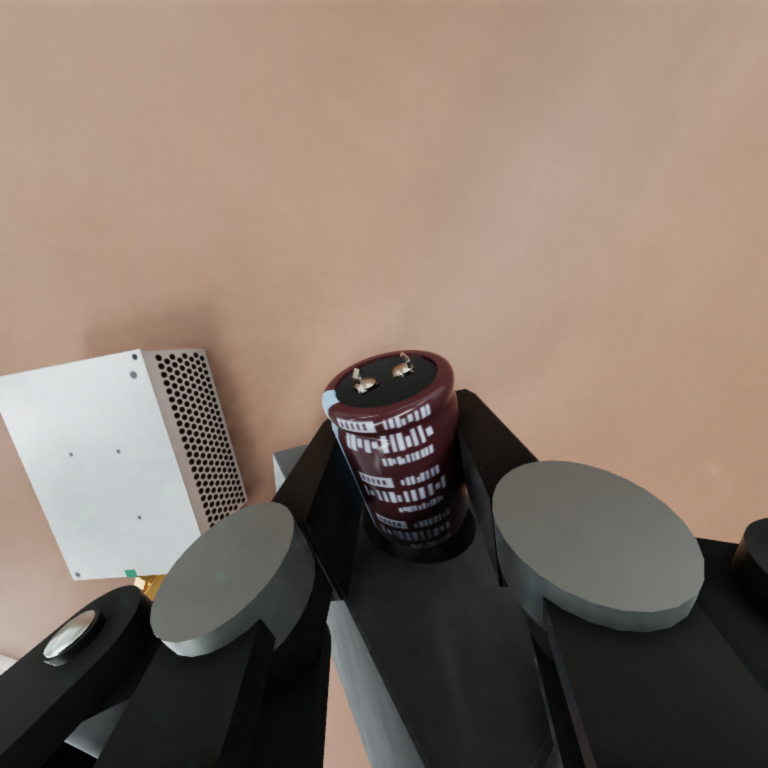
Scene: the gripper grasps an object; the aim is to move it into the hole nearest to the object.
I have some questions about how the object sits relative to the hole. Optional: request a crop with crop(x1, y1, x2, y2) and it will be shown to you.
crop(280, 300, 620, 640)
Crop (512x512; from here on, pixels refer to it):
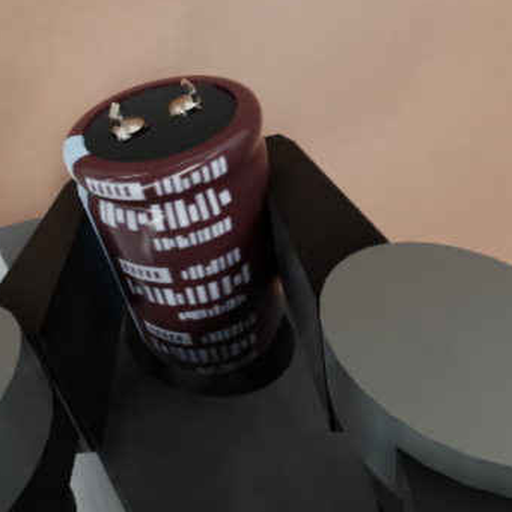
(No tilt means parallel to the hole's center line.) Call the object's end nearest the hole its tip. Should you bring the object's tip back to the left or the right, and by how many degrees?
The left, 10.3°
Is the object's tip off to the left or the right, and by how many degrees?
The right, 10.3°
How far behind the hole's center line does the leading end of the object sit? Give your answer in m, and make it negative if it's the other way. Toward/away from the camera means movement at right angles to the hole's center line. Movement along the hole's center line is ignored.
+0.0002
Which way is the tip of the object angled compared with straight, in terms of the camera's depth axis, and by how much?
Away from the camera, 20.5°
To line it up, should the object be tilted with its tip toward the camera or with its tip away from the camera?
Tilt it 20.5° with its tip toward the camera.
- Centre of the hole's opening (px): (206, 322)
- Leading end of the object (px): (207, 298)
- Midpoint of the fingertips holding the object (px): (185, 200)
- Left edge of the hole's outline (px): (125, 315)
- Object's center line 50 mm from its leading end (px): (151, 93)
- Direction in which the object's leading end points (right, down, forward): [0.24, 0.85, 0.47]
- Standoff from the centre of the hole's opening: 0.0058 m
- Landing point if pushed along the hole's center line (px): (206, 322)
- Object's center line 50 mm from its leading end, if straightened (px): (211, 65)
